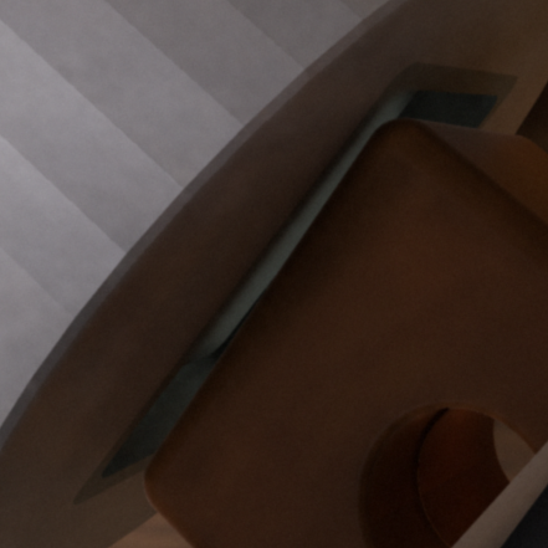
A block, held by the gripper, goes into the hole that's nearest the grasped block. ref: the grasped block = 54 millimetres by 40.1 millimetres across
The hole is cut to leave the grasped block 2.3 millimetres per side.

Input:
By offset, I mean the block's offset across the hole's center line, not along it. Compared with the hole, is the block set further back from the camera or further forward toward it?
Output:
Further forward
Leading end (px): (333, 291)
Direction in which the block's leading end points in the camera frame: [-0.73, -0.62, 0.27]
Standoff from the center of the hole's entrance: 4.3 mm
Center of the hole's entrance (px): (315, 272)
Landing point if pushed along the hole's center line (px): (308, 268)
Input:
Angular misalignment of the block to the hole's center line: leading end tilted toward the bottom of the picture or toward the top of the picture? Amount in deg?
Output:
1 degree down
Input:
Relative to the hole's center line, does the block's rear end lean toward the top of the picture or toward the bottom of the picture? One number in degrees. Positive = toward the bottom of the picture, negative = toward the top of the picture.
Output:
-1
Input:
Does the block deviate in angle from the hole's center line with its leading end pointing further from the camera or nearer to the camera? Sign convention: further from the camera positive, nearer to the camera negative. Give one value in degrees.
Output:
7
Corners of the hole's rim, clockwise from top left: (394, 88), (502, 95), (262, 397), (92, 484)
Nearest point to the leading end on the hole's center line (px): (340, 294)
